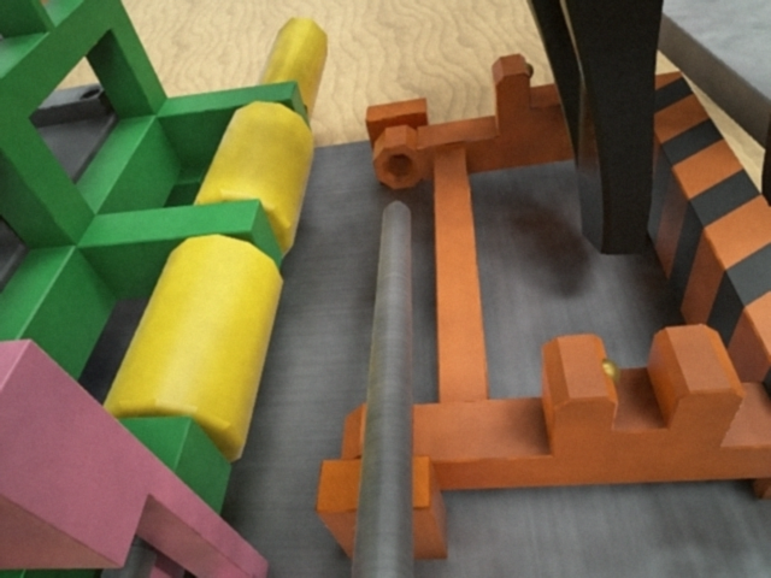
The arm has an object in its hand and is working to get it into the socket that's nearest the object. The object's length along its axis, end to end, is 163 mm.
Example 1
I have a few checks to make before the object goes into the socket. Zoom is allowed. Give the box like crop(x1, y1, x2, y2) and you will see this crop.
crop(320, 70, 530, 280)
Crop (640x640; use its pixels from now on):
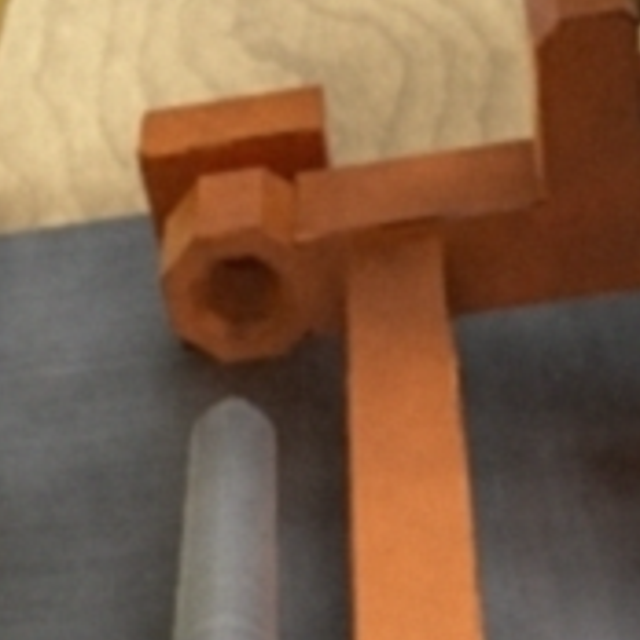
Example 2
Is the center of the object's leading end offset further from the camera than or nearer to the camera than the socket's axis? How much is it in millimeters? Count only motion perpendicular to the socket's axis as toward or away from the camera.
nearer, 4 mm
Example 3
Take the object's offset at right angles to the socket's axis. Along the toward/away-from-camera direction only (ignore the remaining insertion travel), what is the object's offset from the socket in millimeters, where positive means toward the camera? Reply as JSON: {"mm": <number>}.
{"mm": 4}
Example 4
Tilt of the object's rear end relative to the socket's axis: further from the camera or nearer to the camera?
nearer
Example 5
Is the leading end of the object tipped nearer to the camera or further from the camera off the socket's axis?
further
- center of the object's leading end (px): (234, 412)
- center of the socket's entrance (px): (241, 297)
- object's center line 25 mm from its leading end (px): (227, 580)
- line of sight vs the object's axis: 24 degrees
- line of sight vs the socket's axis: 35 degrees
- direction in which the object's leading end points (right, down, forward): [0.03, -0.54, 0.84]
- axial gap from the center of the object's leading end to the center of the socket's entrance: 20 mm
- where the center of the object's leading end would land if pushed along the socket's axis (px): (241, 260)
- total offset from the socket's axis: 4 mm
